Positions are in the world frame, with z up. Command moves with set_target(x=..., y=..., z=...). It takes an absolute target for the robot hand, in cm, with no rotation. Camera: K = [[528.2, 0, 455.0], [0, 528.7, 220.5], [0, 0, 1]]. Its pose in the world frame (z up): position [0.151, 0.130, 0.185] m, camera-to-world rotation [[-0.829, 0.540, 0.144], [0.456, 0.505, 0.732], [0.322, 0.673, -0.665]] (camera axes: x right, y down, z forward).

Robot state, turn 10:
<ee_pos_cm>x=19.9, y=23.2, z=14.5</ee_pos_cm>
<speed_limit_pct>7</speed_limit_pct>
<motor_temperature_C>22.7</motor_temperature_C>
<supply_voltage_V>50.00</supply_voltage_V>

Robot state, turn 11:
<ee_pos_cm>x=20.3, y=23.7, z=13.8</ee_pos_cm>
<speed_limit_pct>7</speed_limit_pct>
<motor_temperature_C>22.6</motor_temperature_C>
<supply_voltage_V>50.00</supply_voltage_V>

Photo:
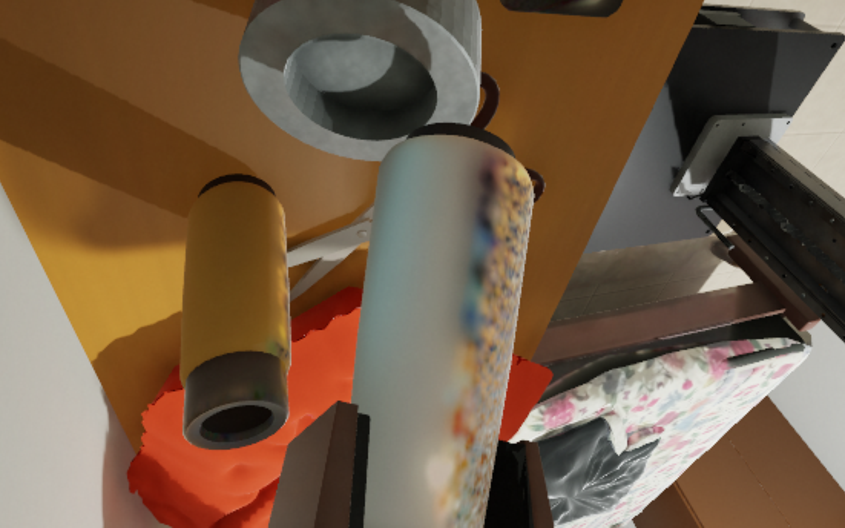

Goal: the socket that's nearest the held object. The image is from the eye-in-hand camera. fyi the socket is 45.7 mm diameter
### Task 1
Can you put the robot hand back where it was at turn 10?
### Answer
set_target(x=19.9, y=23.2, z=14.5)

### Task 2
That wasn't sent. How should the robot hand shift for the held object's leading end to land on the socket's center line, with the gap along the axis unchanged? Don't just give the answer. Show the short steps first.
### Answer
Now at x=20.3, y=23.7, z=13.8
Move by x=2.5, y=-1.4, z=-1.1
x: 20.3 + 2.5 = 22.8
y: 23.7 - 1.4 = 22.3
z: 13.8 - 1.1 = 12.7
Answer: set_target(x=22.8, y=22.3, z=12.7)
